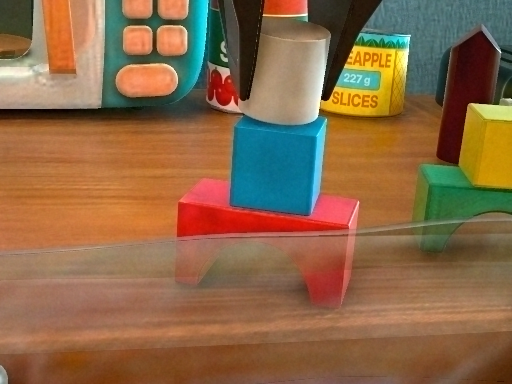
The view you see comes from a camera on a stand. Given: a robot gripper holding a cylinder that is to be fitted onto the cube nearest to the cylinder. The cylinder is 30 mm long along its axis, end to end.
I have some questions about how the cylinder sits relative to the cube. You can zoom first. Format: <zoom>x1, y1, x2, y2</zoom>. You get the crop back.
<zoom>170, 0, 340, 170</zoom>
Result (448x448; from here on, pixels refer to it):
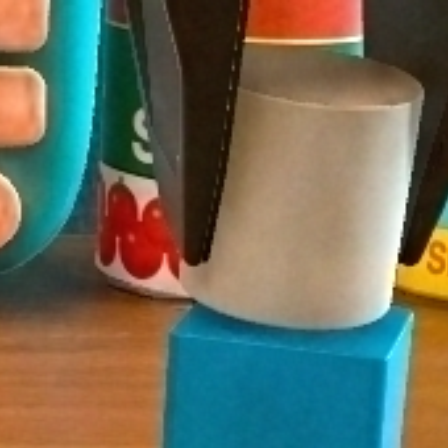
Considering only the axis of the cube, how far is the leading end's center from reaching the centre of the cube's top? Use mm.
3.1 mm
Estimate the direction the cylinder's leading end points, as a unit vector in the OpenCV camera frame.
[-0.12, 0.90, 0.43]
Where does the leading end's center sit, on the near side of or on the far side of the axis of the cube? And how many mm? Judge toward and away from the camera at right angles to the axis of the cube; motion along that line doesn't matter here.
3.0 mm to the far side
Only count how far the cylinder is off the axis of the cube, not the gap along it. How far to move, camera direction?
3.0 mm toward the camera.
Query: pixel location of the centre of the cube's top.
(294, 320)
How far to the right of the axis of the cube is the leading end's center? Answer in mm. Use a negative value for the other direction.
-1.7
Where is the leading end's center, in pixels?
(284, 291)
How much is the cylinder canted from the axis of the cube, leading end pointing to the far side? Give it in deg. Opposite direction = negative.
7
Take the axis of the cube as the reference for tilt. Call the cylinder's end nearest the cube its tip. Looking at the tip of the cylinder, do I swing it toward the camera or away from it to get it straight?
Toward
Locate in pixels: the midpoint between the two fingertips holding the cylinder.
(282, 242)
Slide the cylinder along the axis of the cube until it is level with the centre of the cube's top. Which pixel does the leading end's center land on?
(282, 313)
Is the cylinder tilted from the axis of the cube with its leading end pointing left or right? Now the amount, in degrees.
3° left
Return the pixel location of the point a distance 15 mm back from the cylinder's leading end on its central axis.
(299, 184)
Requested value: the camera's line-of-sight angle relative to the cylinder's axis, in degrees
70
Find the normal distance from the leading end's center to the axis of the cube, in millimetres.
3.5
